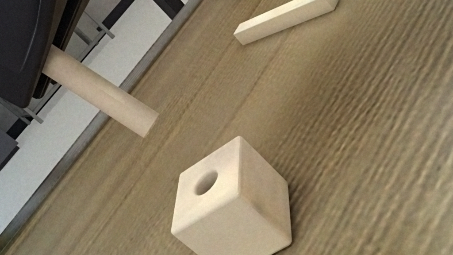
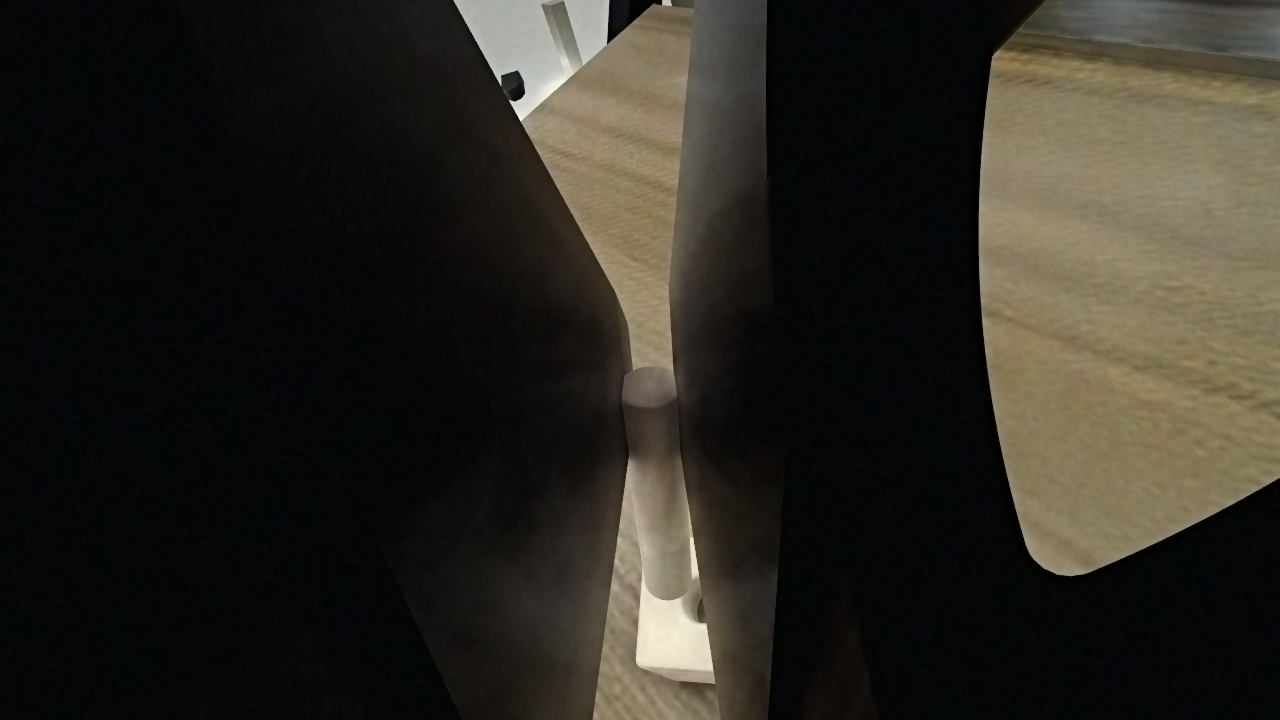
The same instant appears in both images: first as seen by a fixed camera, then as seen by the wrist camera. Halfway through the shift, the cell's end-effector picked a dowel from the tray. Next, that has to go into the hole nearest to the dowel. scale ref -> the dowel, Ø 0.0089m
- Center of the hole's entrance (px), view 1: (205, 181)
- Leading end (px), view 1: (152, 126)
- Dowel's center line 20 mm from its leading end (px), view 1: (97, 91)
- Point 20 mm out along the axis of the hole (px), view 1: (163, 144)
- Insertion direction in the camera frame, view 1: [0.64, 0.64, 0.43]
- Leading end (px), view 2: (668, 579)
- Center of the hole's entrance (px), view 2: (701, 599)
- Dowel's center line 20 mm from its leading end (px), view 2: (661, 512)
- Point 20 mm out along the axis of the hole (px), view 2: (676, 577)
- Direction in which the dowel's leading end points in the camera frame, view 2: [0.08, 0.78, 0.61]
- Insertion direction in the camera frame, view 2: [0.33, 0.53, 0.78]
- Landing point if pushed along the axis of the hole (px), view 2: (704, 608)
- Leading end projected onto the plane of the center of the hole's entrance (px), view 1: (209, 178)
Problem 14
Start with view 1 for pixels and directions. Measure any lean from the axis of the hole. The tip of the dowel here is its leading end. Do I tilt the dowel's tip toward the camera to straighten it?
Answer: No.
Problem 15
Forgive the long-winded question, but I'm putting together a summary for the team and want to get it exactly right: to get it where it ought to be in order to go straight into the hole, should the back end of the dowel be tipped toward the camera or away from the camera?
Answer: Toward
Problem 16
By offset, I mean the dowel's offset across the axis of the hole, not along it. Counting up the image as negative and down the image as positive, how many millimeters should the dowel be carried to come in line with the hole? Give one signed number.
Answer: +1.9 mm
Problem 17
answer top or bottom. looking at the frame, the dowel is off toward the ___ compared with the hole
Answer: top
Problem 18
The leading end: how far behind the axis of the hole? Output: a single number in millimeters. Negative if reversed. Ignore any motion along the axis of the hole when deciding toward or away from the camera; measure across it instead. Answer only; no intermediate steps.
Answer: -0.6
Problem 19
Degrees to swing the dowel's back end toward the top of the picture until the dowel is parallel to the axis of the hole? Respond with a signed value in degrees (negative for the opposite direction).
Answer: 9
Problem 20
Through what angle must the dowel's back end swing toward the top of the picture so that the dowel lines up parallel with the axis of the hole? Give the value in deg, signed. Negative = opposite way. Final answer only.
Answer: 9
